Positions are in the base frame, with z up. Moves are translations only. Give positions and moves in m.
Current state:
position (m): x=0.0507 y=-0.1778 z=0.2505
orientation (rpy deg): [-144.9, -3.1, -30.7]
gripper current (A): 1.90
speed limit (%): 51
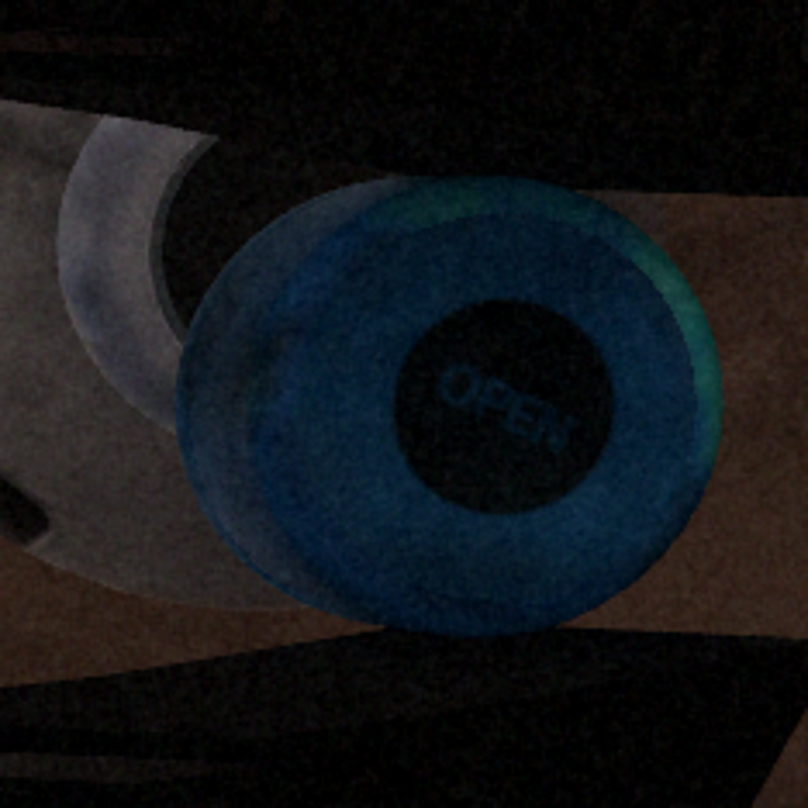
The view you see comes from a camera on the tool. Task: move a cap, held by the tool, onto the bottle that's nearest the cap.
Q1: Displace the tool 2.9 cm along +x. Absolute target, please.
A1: x=0.0797 y=-0.1778 z=0.2505
